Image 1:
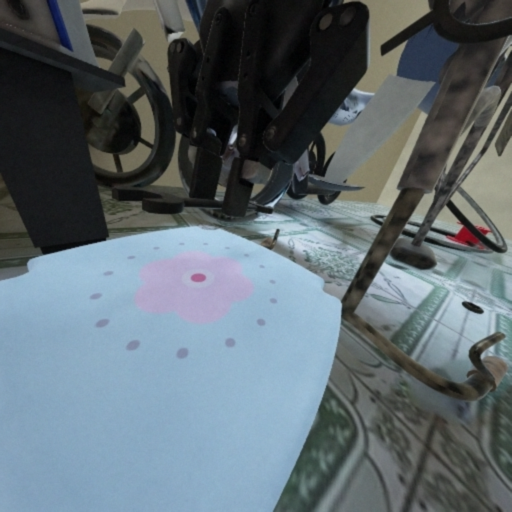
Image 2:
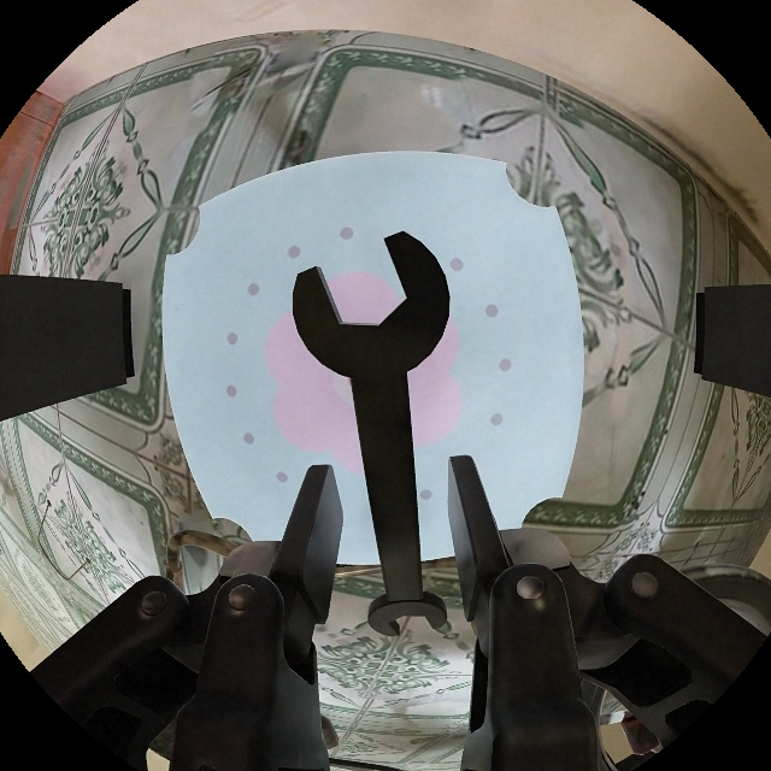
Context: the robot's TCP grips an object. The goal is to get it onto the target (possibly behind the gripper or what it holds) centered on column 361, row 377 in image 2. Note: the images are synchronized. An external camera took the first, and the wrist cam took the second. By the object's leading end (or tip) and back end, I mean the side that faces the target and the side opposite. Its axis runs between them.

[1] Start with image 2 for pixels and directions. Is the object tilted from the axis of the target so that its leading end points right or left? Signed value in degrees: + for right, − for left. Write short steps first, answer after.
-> Leading end at [397, 504]
10 mm back along its center line: [397, 527]
If it were straight, that would be at [397, 524]
The difference has a component of 0.9 px right
At about 3.85 px/mm, that's 0.9 / 3.85 = 0.2 mm
Its back end leans asin(0.2 / 10) = 1° that way, so its leading end points left
=> -1

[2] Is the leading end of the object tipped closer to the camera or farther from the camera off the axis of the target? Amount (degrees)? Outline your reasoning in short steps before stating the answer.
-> If it were straight, the object would be seen about 32° from end-on
It's seen about 39° from end-on
Its back end leans 39 - 32 = 7° farther from the camera, so its leading end points closer to the camera
=> 7° closer

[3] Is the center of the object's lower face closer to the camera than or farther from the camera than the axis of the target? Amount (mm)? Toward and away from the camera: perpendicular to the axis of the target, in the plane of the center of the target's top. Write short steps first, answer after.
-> Image 2: leading end at [397, 504], target at [361, 377]
Image 1: leading end at [220, 208], target at [198, 277]
Let g be the gap along the axis, d the offset away from image 2's camera, and s the offset to the right in image 2
s ≈ 19.8 mm
In image 2 it looks 24.0 mm out along the axis: 0.19 g + 0.9 d - 0.4 s = 24.0
In image 1 it looks 56.4 mm out along the axis: 0.8 g + 0.23 d + 0.55 s = 56.4
Solving: g = 49.7 mm, d = 25.0 mm
=> 25.0 mm farther

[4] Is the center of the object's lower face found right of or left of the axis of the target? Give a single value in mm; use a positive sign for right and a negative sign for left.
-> 19.8
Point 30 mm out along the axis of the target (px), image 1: [199, 243]
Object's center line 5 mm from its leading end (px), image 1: [221, 201]
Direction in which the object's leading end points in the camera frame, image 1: [-0.25, 0.89, 0.38]
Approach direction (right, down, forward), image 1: [-0.18, 0.87, 0.47]
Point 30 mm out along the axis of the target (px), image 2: [351, 392]
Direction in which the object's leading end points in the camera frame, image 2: [0.03, -0.29, 0.96]
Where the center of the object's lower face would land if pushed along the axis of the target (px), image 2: [397, 443]
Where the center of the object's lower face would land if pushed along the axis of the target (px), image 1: [216, 259]

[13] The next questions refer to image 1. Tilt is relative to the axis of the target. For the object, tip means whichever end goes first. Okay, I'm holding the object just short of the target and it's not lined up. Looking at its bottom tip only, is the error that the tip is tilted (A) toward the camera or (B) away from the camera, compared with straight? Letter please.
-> A

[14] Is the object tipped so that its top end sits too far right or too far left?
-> right

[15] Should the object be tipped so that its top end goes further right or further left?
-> left
